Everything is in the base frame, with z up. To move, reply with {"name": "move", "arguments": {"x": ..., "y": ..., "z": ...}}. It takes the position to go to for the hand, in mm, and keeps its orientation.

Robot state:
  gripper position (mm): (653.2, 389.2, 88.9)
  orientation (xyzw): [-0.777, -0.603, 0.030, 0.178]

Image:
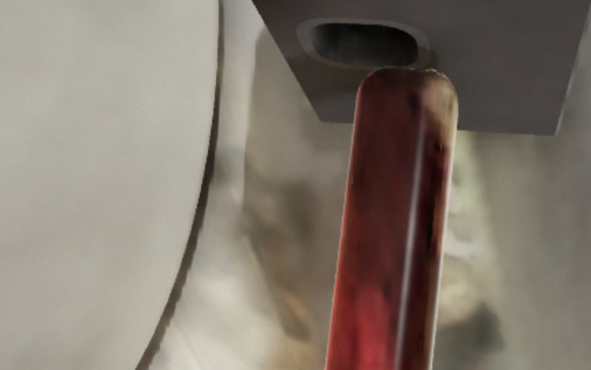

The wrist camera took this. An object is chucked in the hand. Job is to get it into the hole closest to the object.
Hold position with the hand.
{"name": "move", "arguments": {"x": 653.2, "y": 389.2, "z": 88.9}}
